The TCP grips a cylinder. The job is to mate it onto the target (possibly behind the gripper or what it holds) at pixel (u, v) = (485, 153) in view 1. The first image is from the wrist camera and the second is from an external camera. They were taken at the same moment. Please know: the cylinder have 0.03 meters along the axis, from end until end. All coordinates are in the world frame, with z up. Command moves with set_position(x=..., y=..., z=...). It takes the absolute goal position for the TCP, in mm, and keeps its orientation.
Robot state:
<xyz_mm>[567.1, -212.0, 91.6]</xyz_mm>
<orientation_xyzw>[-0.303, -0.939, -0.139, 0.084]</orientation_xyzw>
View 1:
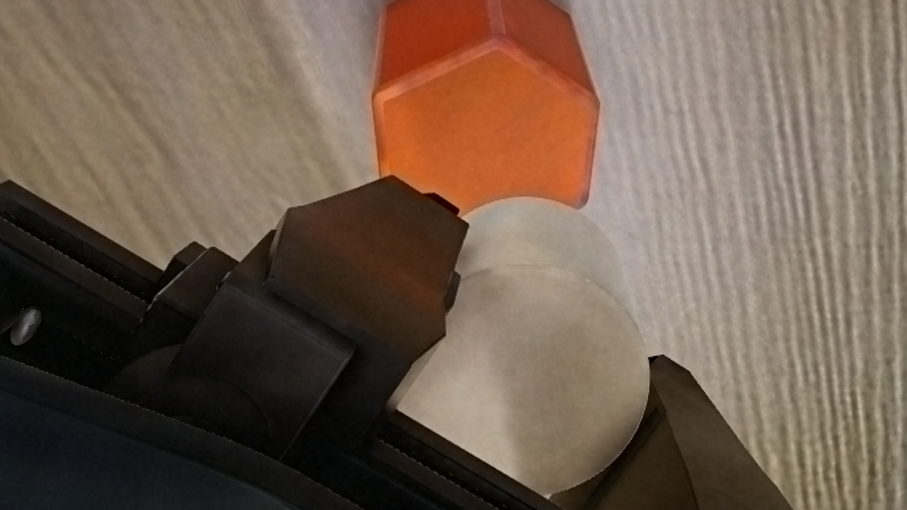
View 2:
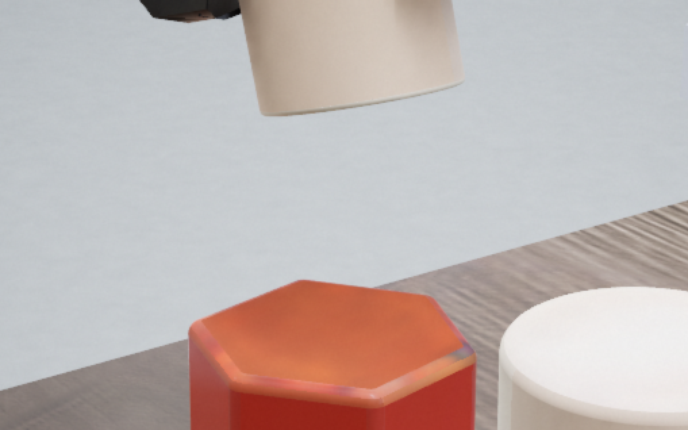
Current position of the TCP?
[567.1, -212.0, 91.6]
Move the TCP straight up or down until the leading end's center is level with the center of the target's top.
set_position(x=567.1, y=-212.0, z=55.3)
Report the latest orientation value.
[-0.303, -0.939, -0.139, 0.084]
